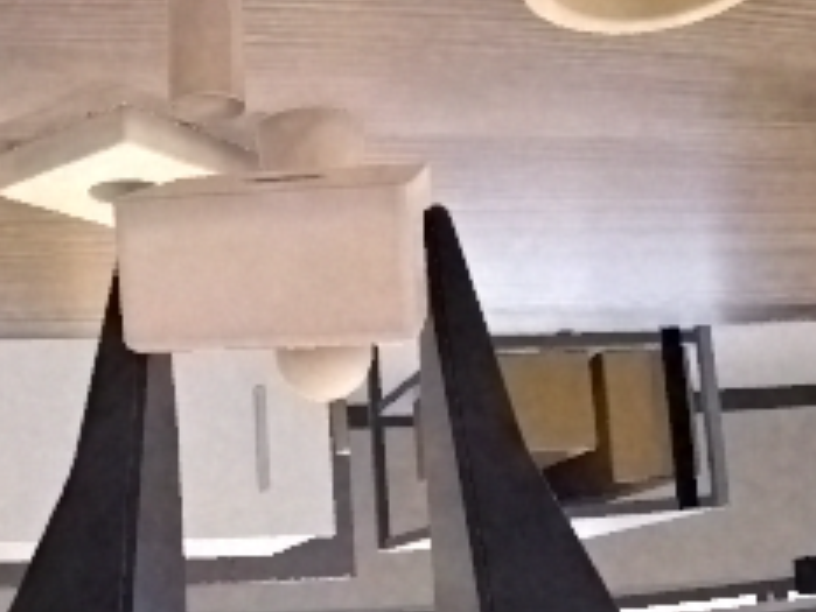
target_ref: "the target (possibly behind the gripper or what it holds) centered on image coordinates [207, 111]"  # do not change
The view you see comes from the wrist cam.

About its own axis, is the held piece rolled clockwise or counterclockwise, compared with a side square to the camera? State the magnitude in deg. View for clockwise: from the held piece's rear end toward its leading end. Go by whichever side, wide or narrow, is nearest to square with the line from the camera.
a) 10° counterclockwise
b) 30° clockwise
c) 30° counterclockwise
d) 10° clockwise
a

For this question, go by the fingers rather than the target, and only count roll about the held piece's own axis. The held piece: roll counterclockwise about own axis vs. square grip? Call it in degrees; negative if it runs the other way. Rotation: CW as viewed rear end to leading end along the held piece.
9

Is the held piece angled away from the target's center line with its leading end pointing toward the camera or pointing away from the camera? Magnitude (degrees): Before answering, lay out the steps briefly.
If it were straight, the held piece would be seen about 70° from end-on
It's seen about 94° from end-on
Its rear end leans 94 - 70 = 24° away from the camera, so its leading end points toward the camera
So: toward, 24°

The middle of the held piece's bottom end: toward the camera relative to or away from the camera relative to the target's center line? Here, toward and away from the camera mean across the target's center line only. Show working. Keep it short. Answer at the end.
Leading end at (281, 178), target at (207, 111)
Gap along the axis ≈ 9.3 mm
Pushed straight on, it lands at (277, 99)
Its miss has a component of 8.8 px toward the camera
Scale that way ≈ 3.53 px/mm
Offset = 8.8 / 3.53 = 2.5 mm
So: toward

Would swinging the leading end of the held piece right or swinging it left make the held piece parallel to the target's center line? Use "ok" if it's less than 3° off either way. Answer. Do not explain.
ok

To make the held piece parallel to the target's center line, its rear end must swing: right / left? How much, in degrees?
left, 2°

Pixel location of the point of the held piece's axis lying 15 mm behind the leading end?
(291, 316)

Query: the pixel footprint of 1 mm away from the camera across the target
3.5

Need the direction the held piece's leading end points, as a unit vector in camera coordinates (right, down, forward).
[-0.07, -0.99, -0.13]

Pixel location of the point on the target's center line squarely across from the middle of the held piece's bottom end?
(210, 189)

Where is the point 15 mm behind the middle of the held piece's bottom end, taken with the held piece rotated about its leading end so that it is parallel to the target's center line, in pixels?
(288, 315)
